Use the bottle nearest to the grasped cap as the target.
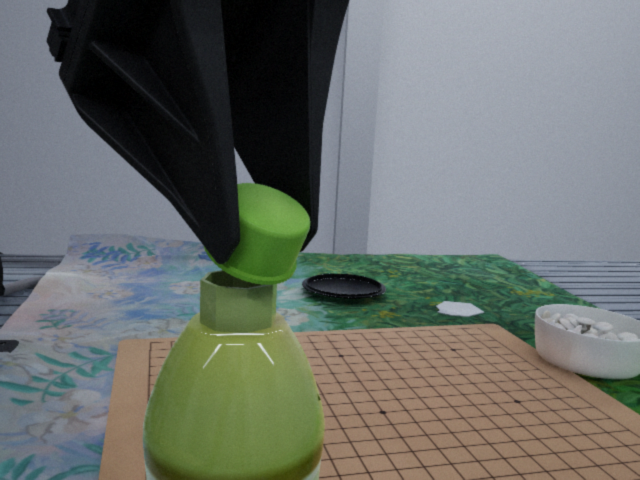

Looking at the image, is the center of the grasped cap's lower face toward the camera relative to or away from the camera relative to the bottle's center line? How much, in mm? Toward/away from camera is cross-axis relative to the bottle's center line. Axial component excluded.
toward, 3.0 mm

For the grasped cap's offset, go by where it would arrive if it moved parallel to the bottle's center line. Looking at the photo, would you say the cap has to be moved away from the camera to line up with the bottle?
Yes

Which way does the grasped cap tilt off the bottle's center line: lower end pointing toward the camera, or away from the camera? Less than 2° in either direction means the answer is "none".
away

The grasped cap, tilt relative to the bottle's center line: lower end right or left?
left
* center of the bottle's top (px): (239, 278)
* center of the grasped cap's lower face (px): (250, 252)
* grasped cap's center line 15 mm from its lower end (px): (264, 217)
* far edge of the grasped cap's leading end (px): (255, 228)
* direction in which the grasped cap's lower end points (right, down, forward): [-0.37, 0.79, 0.49]
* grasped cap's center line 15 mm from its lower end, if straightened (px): (251, 209)
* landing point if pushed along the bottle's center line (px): (249, 280)
